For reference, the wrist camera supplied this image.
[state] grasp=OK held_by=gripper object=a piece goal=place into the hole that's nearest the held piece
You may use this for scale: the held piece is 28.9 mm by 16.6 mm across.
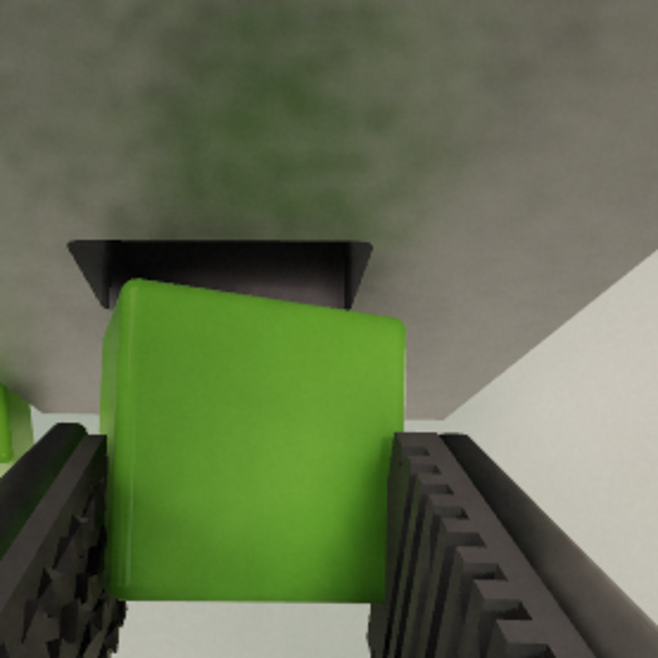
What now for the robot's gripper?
Turn the piece 19° counterclockwise, as seen from its back end. Shift the piece 3.0 mm left and 0.7 mm away from the camera. Then guide it straight in.

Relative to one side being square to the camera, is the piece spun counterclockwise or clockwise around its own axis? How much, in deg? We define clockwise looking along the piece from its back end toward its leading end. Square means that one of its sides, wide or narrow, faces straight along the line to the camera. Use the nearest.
clockwise, 18°

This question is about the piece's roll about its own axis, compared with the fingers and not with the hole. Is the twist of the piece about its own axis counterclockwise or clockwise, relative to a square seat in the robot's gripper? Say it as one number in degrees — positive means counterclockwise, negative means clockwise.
-19

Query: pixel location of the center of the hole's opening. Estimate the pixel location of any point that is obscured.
(222,280)

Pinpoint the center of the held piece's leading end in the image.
(248,323)

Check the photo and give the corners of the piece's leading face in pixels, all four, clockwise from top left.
(123,270), (412,315), (337,359), (101,329)

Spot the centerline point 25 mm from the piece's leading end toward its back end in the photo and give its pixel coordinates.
(240,560)

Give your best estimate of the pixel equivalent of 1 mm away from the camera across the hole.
4.0

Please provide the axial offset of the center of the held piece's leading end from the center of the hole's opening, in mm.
4.9 mm

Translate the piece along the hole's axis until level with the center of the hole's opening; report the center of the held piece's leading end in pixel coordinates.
(249,278)

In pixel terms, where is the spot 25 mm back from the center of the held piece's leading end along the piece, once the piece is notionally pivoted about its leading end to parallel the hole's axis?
(242,560)

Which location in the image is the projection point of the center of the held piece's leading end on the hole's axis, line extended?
(220,324)
